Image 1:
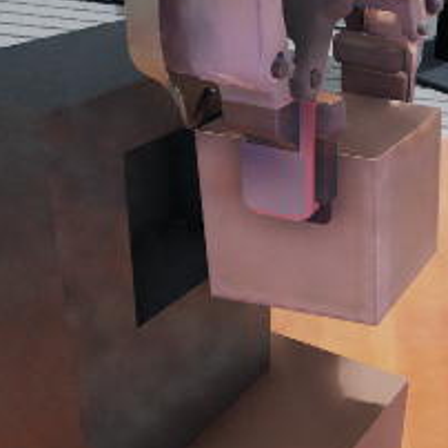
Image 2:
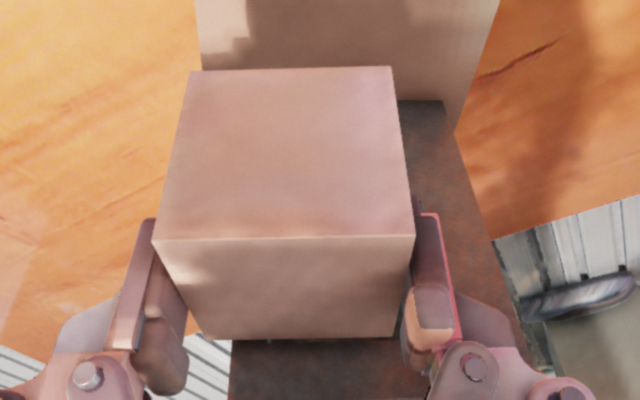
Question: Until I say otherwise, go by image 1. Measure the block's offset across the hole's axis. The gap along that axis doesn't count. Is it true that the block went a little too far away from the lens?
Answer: Yes

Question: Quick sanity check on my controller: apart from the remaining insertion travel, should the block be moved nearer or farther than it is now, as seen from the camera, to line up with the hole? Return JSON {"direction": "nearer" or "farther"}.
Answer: {"direction": "nearer"}

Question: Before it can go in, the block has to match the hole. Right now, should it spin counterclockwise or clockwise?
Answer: counterclockwise

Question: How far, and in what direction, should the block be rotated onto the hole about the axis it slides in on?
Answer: 2 degrees counterclockwise

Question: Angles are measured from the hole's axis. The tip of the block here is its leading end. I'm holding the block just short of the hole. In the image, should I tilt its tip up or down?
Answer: Up

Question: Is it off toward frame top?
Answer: Yes

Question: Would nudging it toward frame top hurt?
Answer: Yes
